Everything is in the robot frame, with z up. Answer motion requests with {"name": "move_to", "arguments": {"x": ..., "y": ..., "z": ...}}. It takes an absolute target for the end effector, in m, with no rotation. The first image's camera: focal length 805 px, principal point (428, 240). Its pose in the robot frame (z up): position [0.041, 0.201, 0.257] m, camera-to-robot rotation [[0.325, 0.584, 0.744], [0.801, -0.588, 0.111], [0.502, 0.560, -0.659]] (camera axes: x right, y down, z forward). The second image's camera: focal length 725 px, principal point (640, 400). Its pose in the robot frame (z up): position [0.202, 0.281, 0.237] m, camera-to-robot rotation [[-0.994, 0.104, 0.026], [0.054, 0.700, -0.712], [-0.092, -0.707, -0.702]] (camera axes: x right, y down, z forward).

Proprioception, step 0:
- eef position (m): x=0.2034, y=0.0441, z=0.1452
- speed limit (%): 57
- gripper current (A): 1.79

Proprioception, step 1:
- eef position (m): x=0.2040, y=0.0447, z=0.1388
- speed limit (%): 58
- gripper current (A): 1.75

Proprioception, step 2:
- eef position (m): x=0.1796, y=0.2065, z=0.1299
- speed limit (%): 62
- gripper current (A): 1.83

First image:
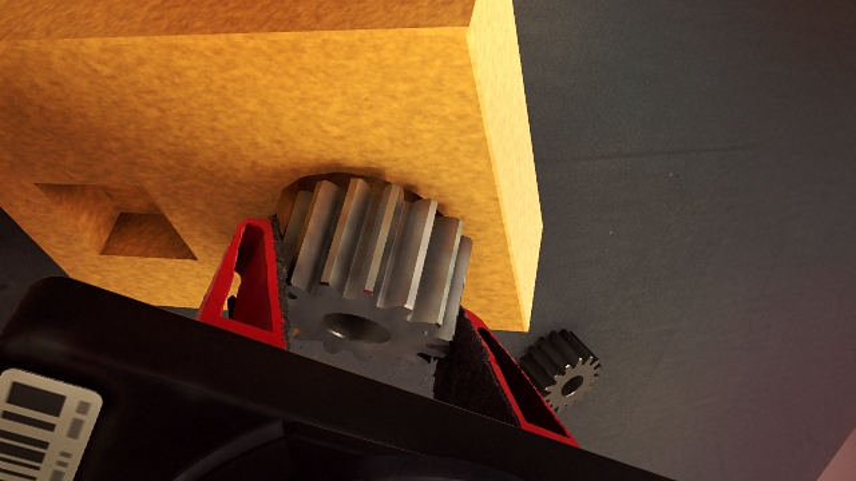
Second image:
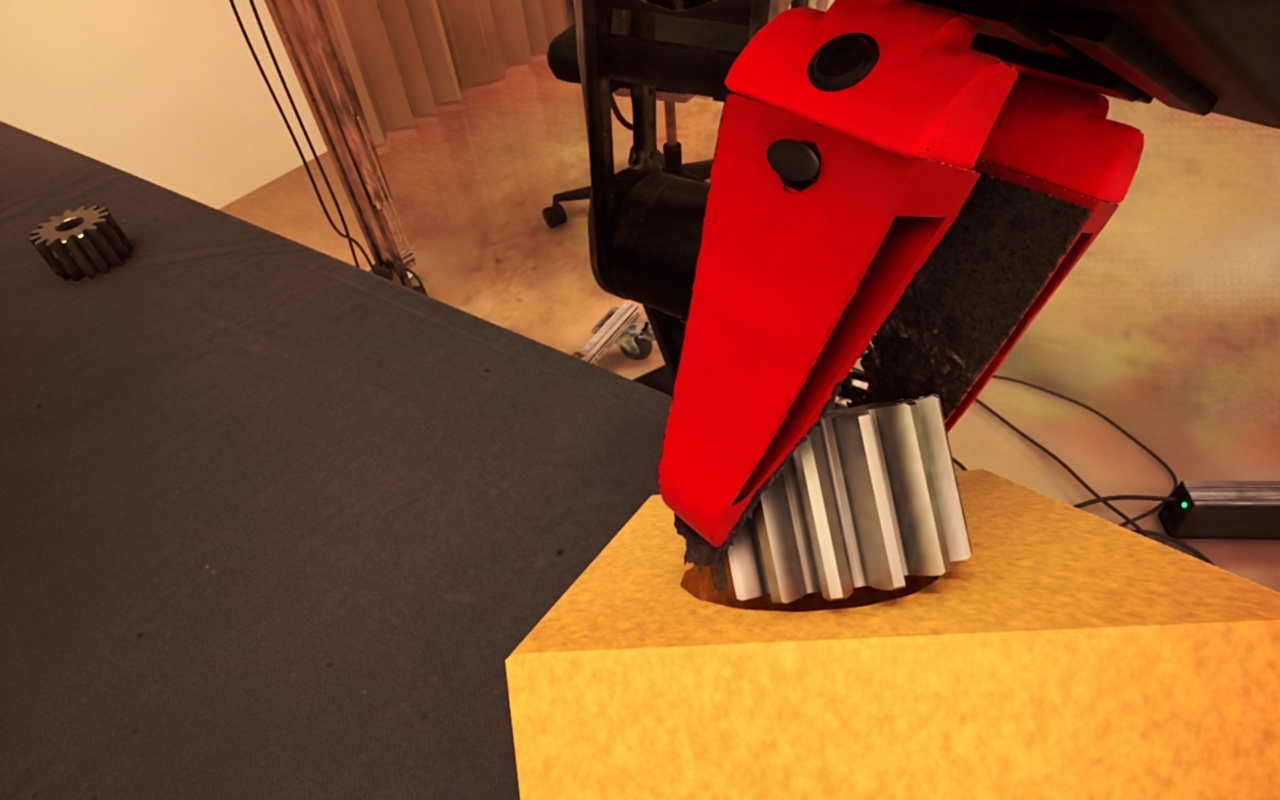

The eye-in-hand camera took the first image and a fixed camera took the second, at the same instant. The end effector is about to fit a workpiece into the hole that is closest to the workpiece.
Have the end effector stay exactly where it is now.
{"name": "move_to", "arguments": {"x": 0.1796, "y": 0.2065, "z": 0.1299}}

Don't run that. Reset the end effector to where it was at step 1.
{"name": "move_to", "arguments": {"x": 0.2040, "y": 0.0447, "z": 0.1388}}

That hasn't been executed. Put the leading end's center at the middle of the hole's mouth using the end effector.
{"name": "move_to", "arguments": {"x": 0.1839, "y": 0.2031, "z": 0.1234}}
